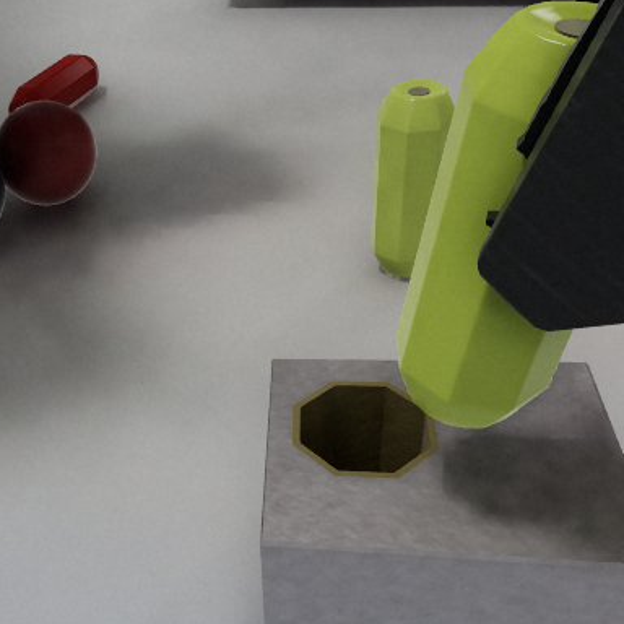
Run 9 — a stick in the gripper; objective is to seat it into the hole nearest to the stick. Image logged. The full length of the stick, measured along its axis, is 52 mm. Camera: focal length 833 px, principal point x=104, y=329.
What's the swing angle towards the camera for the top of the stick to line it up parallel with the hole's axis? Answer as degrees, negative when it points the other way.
-1
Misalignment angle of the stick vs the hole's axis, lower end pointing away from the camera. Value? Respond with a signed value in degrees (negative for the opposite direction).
1
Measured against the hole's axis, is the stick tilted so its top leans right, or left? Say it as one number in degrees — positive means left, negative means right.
-8
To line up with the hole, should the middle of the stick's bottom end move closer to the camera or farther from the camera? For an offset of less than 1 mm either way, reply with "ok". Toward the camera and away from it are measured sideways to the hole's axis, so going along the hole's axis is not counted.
Farther
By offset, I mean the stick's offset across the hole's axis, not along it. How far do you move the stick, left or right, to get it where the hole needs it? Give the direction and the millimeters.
12.8 mm left
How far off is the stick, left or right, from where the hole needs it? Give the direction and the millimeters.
12.8 mm right
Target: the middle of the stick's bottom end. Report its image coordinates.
x=456, y=396
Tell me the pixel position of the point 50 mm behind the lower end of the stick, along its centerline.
x=577, y=43
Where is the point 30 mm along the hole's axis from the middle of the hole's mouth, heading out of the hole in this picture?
x=370, y=273
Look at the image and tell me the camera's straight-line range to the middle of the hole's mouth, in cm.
14.3 cm
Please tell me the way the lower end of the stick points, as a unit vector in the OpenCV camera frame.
[0.03, 0.77, 0.64]
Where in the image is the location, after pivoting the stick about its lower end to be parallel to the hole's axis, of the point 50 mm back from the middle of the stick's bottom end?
x=506, y=39
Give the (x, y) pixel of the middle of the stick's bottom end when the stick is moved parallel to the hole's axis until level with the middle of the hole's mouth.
x=446, y=472
